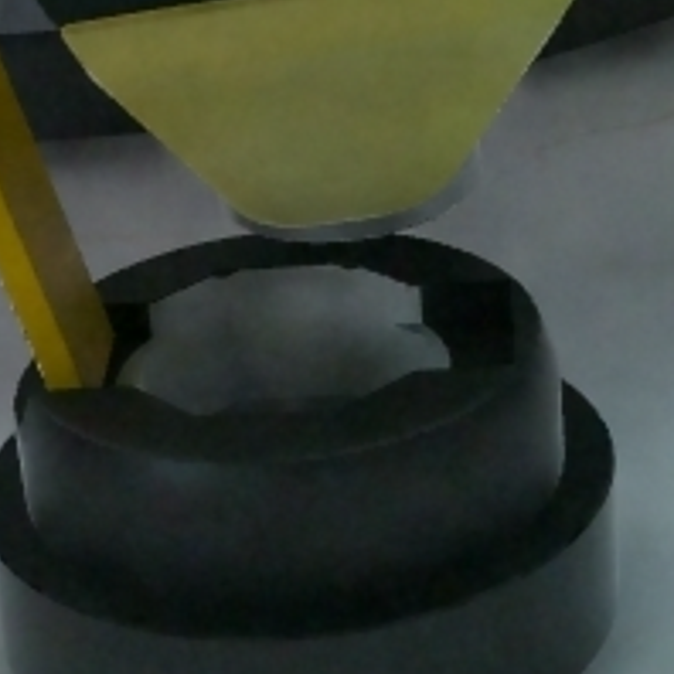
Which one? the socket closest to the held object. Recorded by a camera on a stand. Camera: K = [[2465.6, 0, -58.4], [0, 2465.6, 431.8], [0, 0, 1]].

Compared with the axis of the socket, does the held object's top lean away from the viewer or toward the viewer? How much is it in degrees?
toward, 1°
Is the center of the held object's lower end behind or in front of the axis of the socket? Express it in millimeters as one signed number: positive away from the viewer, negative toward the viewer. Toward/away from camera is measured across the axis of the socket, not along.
15.8
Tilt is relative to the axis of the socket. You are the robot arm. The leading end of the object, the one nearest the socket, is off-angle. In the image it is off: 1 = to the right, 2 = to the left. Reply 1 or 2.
1
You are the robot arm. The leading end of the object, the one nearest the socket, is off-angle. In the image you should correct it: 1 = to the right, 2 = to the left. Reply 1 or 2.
2
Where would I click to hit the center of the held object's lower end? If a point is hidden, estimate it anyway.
(349, 187)
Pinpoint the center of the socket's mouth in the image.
(300, 332)
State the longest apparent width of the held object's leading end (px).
263 px
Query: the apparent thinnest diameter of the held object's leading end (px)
106 px
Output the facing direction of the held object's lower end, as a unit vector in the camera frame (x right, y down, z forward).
[0.18, 0.86, 0.47]
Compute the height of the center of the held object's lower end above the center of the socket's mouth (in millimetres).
5.4 mm
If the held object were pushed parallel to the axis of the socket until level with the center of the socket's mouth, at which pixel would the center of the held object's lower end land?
(354, 244)
